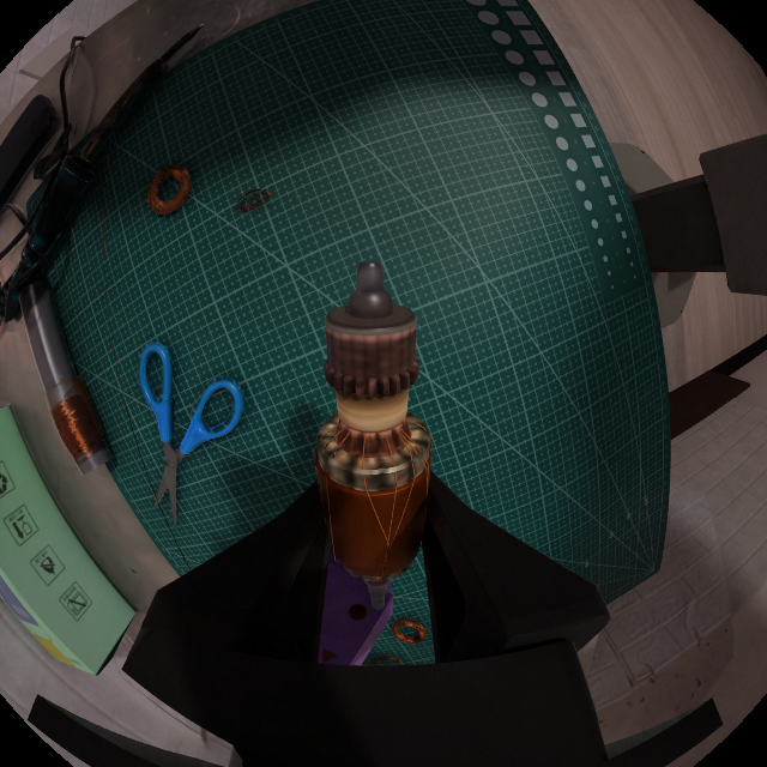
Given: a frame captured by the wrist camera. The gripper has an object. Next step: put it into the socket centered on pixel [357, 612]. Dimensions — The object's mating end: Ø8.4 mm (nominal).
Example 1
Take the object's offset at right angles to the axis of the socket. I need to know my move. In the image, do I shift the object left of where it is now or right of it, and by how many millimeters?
Left of it, 10.7 mm
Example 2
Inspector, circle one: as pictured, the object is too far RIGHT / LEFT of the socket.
Right
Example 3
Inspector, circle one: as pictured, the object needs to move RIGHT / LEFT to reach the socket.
Left
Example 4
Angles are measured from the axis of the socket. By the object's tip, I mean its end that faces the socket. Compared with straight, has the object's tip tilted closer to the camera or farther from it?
Closer to the camera.
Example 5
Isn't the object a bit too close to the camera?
Yes
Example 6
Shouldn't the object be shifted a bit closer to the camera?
No
